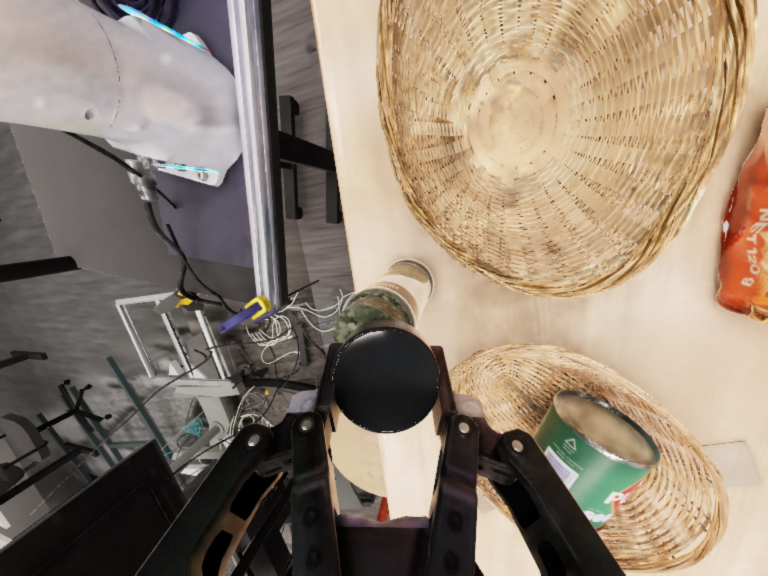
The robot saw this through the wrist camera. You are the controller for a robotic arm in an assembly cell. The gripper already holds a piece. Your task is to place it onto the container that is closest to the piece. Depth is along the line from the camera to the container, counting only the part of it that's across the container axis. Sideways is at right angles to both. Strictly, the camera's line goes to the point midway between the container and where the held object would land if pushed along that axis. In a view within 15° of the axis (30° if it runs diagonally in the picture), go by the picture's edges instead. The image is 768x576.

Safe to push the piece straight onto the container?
No. Tilt the piece's back end 7° left and 19° away from the camera, pivoting on its leading end. Move the piece 16.5 mm left. Then guide it straight on.
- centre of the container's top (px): (366, 340)
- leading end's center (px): (386, 365)
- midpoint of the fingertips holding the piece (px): (386, 350)
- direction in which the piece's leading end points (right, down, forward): [0.03, -0.07, 1.00]
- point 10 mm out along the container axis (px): (359, 348)
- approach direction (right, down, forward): [0.29, -0.28, 0.91]
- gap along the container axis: 9.4 mm
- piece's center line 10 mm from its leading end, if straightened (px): (380, 377)
